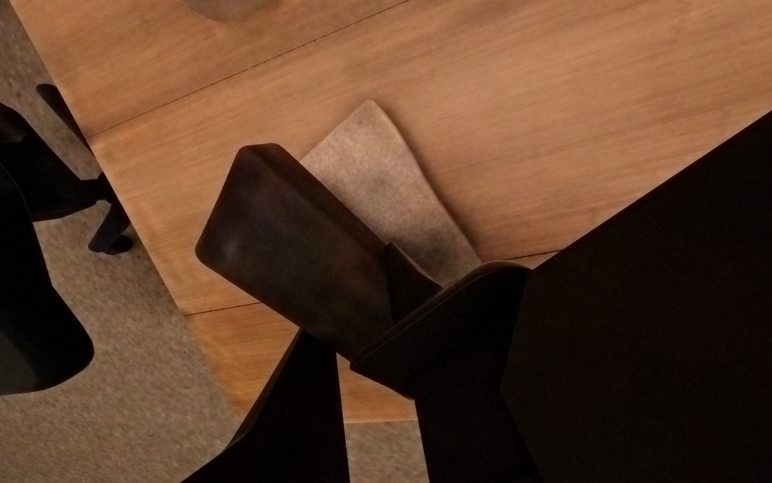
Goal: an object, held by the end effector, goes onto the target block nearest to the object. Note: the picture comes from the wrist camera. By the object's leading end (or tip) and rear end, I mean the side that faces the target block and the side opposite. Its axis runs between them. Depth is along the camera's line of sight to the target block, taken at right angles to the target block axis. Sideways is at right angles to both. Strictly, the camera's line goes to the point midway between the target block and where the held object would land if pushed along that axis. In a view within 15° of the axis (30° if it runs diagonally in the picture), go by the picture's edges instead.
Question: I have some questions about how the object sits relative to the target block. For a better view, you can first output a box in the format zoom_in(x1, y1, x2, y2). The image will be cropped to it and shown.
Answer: zoom_in(120, 30, 550, 460)
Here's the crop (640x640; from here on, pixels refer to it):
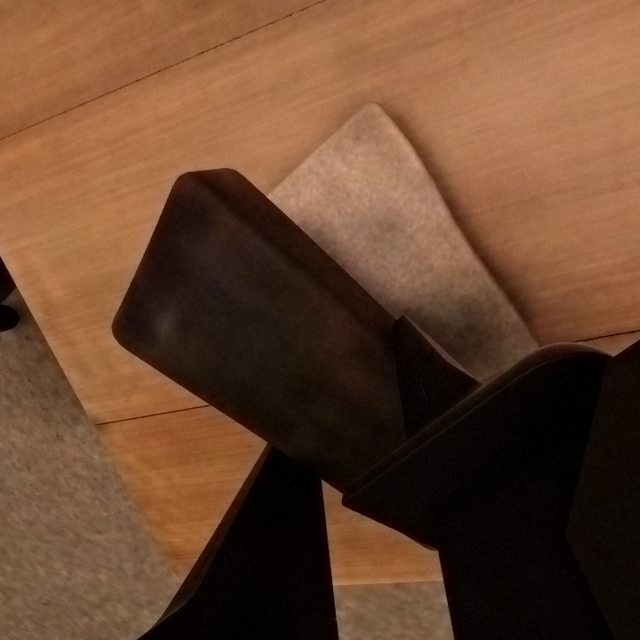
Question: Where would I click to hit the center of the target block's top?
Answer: (390, 284)
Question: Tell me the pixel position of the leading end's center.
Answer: (351, 366)
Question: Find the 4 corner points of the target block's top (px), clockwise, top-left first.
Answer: (238, 216), (376, 94), (543, 352), (401, 427)
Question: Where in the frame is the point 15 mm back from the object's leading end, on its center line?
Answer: (346, 393)
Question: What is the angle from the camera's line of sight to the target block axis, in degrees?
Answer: 16
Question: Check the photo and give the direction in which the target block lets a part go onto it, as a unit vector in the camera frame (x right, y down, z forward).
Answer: [0.14, -0.31, 0.94]
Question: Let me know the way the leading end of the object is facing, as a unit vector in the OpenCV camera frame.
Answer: [-0.01, -0.43, 0.90]
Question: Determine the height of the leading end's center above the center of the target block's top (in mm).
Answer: 31.7
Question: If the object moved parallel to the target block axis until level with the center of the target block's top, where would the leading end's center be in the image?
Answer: (370, 333)
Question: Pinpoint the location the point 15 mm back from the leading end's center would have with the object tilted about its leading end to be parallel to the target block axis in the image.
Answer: (339, 387)
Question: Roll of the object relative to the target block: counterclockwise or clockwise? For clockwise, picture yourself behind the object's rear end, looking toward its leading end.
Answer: Counterclockwise
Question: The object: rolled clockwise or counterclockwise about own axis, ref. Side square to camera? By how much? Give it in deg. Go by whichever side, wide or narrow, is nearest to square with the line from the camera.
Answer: 34 deg clockwise
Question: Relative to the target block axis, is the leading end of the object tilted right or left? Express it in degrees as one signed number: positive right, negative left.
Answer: -11
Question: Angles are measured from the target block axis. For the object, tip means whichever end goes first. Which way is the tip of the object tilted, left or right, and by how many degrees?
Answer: Left, 11 degrees
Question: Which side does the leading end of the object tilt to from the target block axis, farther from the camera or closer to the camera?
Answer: Closer
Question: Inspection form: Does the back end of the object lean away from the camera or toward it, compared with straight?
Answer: The back end leans 2° away from the camera.
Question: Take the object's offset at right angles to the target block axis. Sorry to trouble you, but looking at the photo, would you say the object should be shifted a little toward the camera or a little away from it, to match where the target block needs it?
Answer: toward
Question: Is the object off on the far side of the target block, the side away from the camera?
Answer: Yes
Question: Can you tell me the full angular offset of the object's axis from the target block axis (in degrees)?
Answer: 11
